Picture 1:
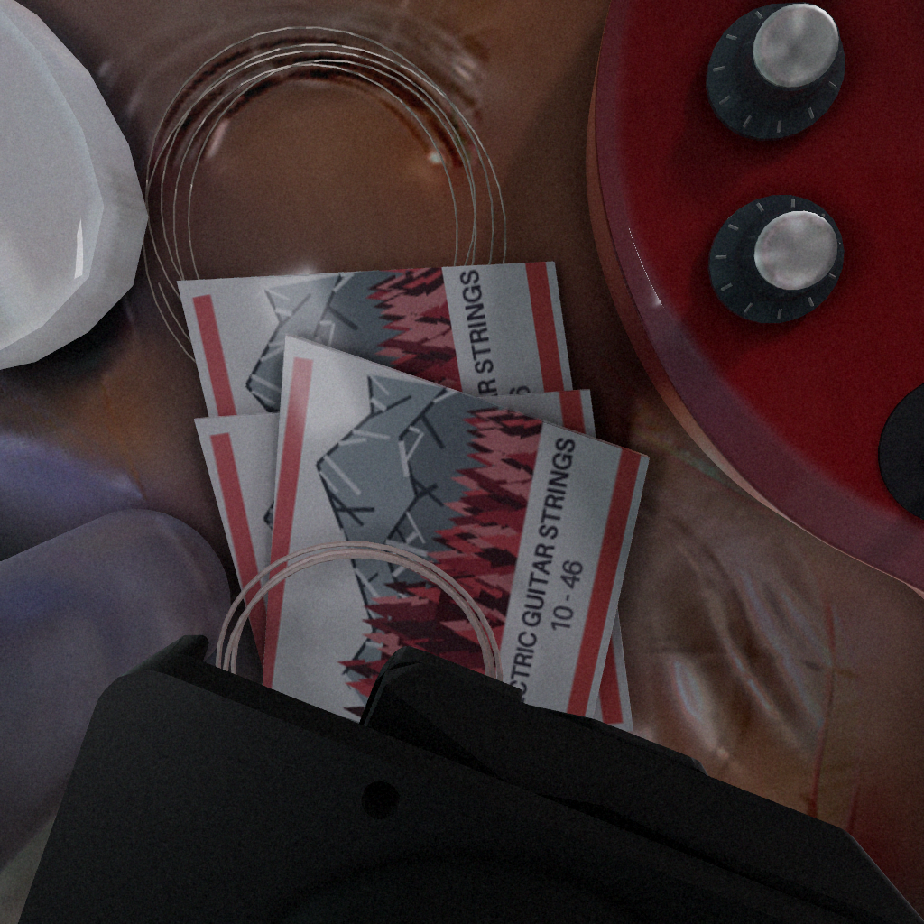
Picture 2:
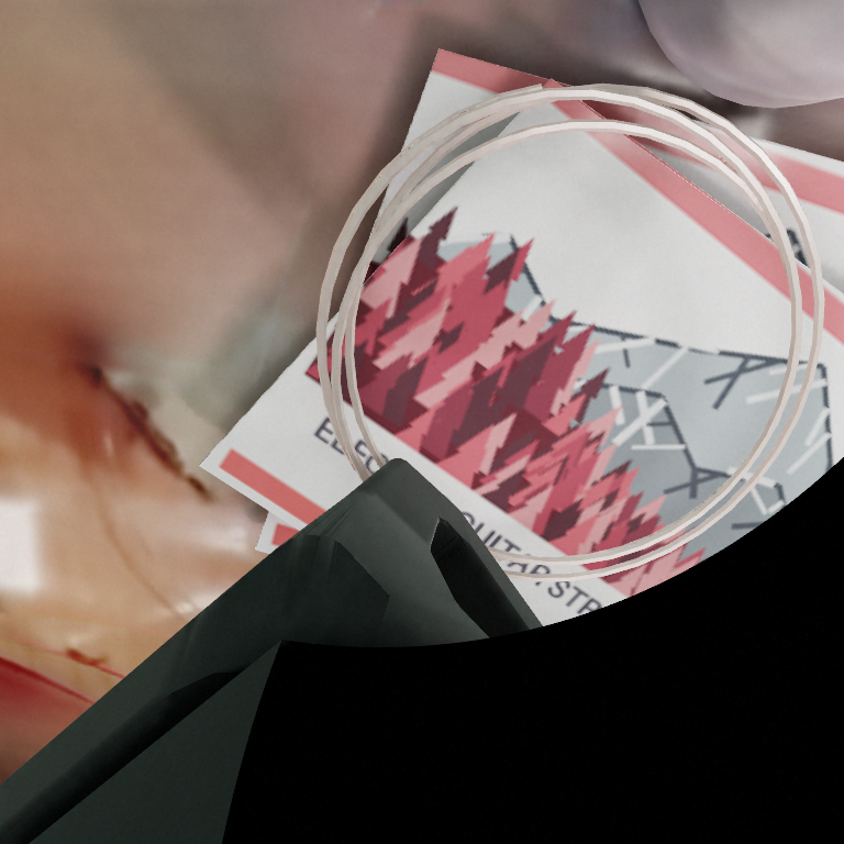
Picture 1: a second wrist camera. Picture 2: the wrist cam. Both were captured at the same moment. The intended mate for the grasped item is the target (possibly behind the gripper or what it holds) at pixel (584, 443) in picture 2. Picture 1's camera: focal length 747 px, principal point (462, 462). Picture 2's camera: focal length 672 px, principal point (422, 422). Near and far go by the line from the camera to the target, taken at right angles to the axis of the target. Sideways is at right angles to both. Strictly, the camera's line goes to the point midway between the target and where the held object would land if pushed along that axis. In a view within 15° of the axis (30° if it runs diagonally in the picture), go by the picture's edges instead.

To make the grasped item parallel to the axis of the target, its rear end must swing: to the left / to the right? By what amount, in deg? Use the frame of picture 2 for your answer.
Left, 1°
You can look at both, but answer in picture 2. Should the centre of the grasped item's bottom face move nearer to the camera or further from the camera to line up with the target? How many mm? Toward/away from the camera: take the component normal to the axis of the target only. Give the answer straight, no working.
Further, 25.4 mm
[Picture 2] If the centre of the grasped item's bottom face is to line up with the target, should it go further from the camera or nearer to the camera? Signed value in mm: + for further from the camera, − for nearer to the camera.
+25.4
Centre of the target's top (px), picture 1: (436, 572)
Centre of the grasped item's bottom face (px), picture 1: (354, 679)
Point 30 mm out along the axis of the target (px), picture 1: (421, 614)
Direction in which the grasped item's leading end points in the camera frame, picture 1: [0.09, -0.15, 0.98]
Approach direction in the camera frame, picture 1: [0.08, -0.18, 0.98]
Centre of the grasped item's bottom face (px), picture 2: (564, 351)
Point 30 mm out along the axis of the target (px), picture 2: (621, 520)
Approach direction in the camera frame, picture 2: [0.05, -0.35, 0.94]
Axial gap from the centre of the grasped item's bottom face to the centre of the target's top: 25.4 mm
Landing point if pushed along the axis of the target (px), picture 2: (542, 315)
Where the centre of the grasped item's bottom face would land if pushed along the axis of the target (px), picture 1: (374, 637)
